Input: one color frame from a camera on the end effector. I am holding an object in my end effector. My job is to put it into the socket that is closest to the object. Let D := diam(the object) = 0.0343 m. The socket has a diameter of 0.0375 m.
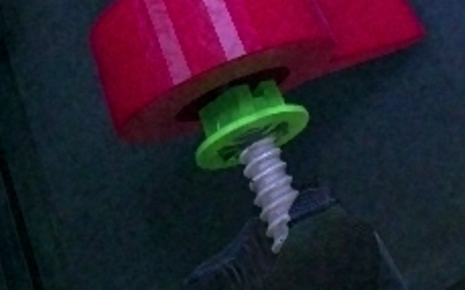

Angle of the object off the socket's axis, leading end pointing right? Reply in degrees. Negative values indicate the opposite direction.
1
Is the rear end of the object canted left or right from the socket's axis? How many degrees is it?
Left, 1°
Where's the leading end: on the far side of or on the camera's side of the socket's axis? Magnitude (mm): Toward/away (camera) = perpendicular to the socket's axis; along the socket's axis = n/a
Hard to tell from this view: probably between 10.0 mm to the camera's side and 3.0 mm to the far side. I'd look again from closer, or from another side.
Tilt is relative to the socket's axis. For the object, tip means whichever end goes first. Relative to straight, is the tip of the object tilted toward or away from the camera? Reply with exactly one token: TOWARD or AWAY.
AWAY
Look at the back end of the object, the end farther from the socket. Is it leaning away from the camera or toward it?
Toward it
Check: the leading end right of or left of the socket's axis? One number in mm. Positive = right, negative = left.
0.6
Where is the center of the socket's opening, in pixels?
(235, 95)
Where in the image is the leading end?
(239, 102)
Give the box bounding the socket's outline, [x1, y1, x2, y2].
[175, 66, 290, 122]
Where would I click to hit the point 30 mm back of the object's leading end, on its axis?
(278, 200)
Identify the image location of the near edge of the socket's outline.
(229, 81)
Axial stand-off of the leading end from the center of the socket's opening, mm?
2.9 mm
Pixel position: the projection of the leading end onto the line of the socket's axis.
(238, 104)
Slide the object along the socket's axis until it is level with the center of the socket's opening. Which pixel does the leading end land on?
(236, 93)
